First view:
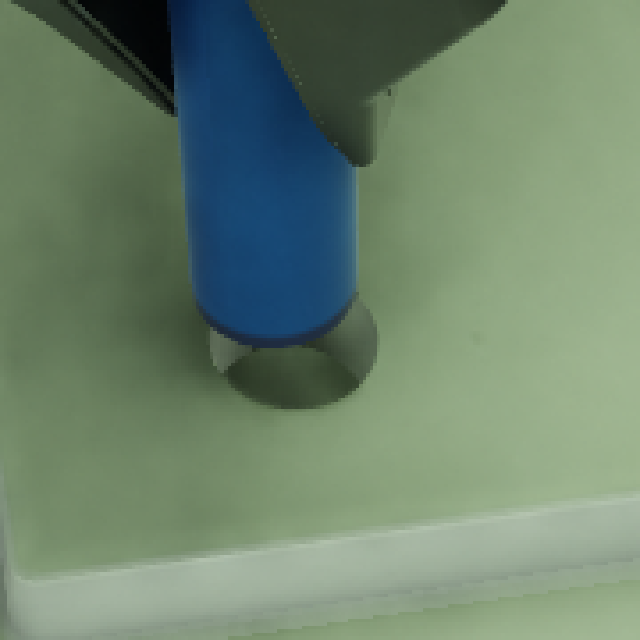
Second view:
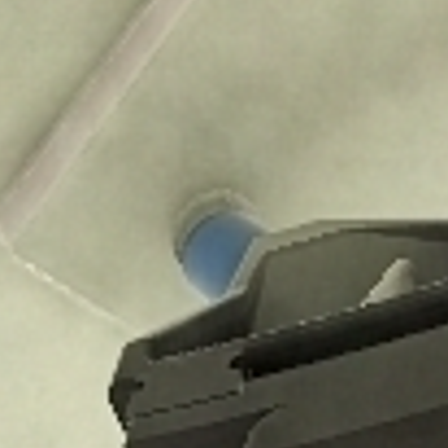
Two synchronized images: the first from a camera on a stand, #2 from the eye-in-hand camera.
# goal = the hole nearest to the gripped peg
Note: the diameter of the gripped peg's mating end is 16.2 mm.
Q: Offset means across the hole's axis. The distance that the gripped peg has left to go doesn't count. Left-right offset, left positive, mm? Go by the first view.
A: 2.2 mm
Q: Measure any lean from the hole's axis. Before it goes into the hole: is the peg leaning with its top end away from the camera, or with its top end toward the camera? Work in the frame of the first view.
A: away
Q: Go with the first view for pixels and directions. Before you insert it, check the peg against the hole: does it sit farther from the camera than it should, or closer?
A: Closer
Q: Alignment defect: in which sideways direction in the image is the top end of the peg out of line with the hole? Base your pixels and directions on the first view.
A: Left
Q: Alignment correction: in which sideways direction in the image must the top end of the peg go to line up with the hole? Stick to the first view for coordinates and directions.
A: Right
